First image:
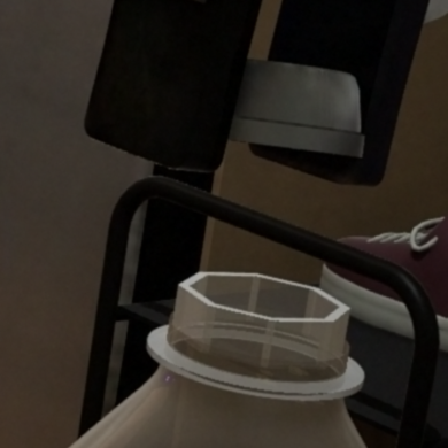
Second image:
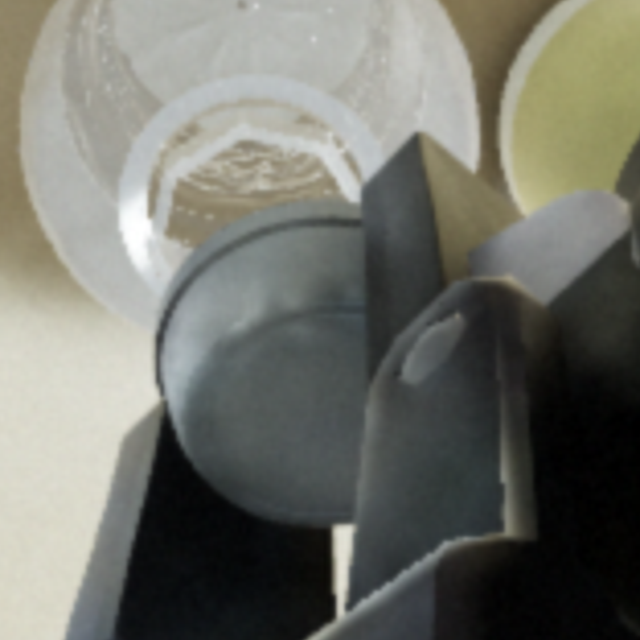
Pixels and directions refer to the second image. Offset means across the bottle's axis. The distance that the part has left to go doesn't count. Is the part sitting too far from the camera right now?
Yes
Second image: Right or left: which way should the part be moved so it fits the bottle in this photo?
left
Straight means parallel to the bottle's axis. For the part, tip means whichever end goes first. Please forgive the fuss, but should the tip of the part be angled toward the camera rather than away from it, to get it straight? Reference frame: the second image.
No
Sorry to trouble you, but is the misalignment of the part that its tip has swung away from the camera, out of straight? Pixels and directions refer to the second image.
No
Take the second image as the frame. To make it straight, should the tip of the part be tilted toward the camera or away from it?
The tip should be tilted 11° away from the camera.
